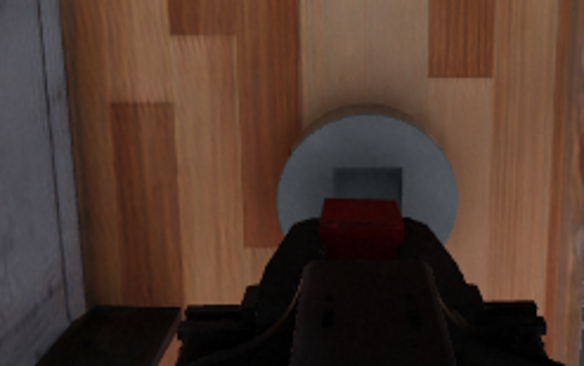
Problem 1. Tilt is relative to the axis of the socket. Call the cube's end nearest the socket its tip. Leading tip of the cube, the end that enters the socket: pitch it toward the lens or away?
Toward the lens
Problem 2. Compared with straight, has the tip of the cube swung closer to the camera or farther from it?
farther
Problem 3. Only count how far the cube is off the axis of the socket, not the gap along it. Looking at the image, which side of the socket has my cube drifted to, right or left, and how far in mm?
Left, 4.3 mm
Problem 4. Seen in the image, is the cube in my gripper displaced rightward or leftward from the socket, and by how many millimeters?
Leftward, 4.3 mm
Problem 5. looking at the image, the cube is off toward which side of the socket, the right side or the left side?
the left side
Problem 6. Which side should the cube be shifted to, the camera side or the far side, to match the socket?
The camera side, 1.7 mm.
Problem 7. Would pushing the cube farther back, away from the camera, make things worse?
Yes
